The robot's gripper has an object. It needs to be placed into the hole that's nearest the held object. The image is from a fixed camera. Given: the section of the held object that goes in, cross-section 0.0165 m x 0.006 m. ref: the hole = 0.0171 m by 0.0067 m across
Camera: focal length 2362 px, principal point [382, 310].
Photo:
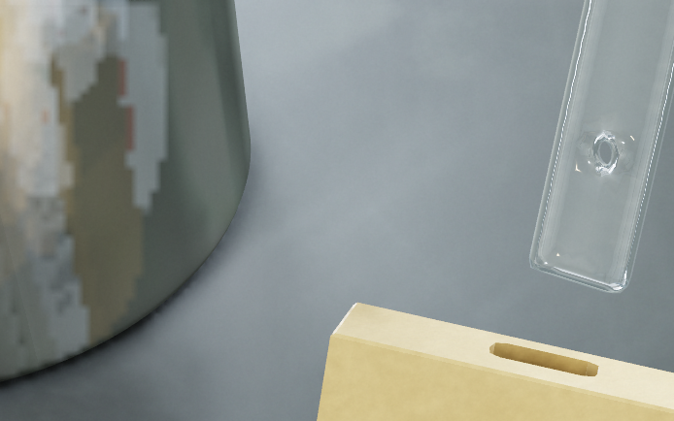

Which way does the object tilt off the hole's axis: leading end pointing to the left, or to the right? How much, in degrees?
0°
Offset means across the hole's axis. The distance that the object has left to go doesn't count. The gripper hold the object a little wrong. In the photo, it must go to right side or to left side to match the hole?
Left side
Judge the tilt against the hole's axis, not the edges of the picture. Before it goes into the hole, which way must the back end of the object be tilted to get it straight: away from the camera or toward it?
The back end must be tilted 5° toward the camera.
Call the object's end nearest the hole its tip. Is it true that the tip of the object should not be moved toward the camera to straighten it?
Yes
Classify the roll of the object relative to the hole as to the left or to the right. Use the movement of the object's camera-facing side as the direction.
left
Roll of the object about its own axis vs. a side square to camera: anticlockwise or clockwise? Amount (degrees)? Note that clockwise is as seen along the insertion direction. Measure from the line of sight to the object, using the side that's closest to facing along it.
clockwise, 26°
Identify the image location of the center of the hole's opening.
[544, 359]
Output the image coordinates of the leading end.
[576, 282]
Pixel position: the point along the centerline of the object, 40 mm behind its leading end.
[630, 19]
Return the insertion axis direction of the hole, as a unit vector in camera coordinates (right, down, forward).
[-0.16, 0.93, 0.34]
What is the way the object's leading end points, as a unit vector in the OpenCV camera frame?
[-0.17, 0.95, 0.26]
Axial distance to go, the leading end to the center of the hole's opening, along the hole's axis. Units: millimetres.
12.9 mm
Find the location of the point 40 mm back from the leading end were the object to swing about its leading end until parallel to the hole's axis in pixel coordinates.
[627, 23]
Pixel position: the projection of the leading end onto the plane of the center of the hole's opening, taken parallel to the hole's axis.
[560, 361]
